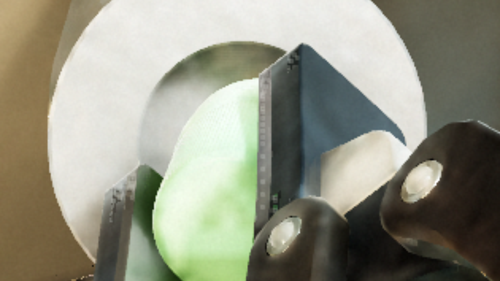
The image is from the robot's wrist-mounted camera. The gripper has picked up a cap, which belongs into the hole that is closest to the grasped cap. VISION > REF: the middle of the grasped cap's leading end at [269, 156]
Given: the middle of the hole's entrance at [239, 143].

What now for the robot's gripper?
Swing the cap's back end 16 degrees right and 15 degrees up in the image, pivoting on its leading end. Move the cap 3.2 mm left. Then slide it straight in.
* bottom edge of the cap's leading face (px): [271, 232]
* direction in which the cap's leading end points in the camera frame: [0.20, -0.47, 0.86]

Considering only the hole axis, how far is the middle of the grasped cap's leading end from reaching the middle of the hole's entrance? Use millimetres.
Hard to tell when looking along the axis: roughly 6 to 29 mm. A side view would settle it.
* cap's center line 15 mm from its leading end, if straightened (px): [285, 181]
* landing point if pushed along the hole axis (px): [260, 143]
